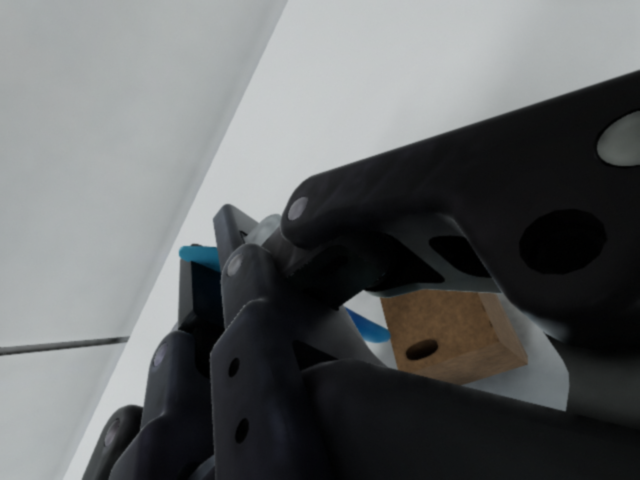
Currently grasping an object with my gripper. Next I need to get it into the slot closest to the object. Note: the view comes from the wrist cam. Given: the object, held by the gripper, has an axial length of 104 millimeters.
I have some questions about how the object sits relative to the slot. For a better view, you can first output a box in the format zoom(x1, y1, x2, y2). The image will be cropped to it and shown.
zoom(330, 290, 450, 410)
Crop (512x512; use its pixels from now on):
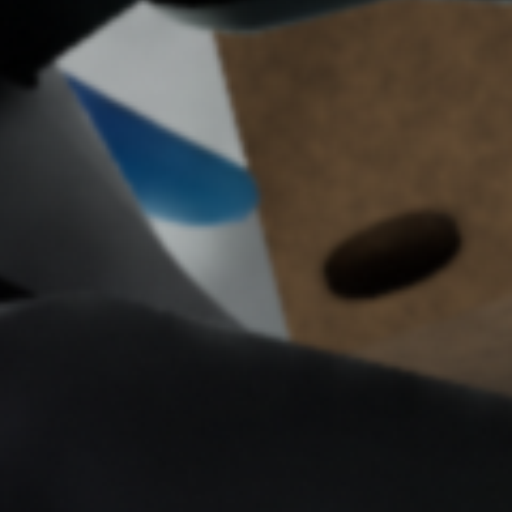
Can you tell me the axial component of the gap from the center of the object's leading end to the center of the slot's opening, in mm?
11.1 mm
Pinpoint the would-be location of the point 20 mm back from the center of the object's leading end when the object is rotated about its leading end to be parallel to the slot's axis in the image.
(135, 161)
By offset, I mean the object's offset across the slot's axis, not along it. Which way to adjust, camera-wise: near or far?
Near.
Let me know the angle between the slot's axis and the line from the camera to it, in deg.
28 deg
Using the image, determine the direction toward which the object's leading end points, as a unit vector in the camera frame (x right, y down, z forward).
[0.64, 0.43, 0.64]
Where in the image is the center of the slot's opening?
(390, 255)
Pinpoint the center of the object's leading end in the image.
(238, 212)
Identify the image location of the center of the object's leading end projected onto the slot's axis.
(341, 229)
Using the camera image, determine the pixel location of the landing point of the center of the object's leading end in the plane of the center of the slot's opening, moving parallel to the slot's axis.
(289, 237)
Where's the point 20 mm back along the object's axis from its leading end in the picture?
(134, 160)
